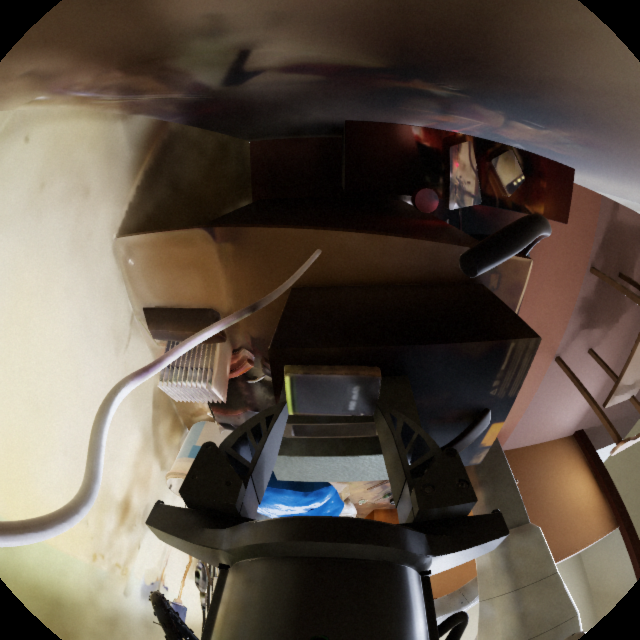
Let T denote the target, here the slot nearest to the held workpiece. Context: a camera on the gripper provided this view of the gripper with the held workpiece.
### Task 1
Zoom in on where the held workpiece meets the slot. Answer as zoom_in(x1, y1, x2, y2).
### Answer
zoom_in(270, 330, 440, 500)
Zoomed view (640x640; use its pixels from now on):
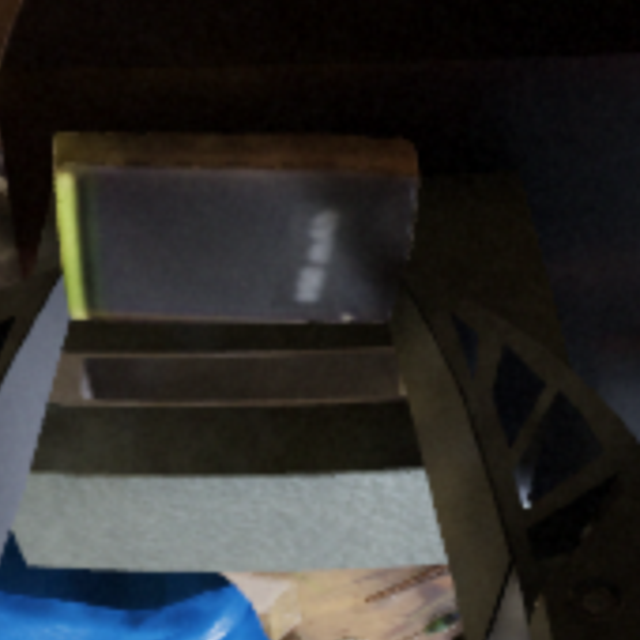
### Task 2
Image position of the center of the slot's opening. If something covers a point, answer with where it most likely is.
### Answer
[242, 378]
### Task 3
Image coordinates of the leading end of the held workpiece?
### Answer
[234, 314]
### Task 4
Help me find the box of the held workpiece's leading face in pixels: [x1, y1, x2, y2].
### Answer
[90, 298, 392, 328]
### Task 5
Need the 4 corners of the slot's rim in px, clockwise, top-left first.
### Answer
[83, 357], [406, 350], [411, 394], [75, 400]
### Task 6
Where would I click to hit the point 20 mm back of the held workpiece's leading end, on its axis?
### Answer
[230, 233]
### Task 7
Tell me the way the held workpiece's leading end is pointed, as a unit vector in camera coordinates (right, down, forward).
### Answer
[0.06, 0.86, 0.51]
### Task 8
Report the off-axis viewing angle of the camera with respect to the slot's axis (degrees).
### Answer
38
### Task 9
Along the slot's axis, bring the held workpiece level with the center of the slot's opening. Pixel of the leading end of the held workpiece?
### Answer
[241, 386]
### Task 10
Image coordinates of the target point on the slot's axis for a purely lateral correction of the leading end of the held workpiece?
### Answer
[236, 306]
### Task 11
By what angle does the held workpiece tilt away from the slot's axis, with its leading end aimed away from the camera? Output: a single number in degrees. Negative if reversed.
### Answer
1
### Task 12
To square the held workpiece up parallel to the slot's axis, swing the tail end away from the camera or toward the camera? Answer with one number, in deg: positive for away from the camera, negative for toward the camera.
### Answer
1
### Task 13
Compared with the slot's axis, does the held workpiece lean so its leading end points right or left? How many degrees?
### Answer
1 deg left
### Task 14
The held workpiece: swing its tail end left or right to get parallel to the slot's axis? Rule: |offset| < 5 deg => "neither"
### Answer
neither
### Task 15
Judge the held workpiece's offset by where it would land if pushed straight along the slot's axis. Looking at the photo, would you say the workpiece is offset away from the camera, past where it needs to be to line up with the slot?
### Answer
No
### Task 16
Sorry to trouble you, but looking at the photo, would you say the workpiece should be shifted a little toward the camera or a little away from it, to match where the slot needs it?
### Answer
away
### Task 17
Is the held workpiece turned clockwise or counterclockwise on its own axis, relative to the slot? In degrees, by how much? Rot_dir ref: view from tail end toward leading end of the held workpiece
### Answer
0 deg
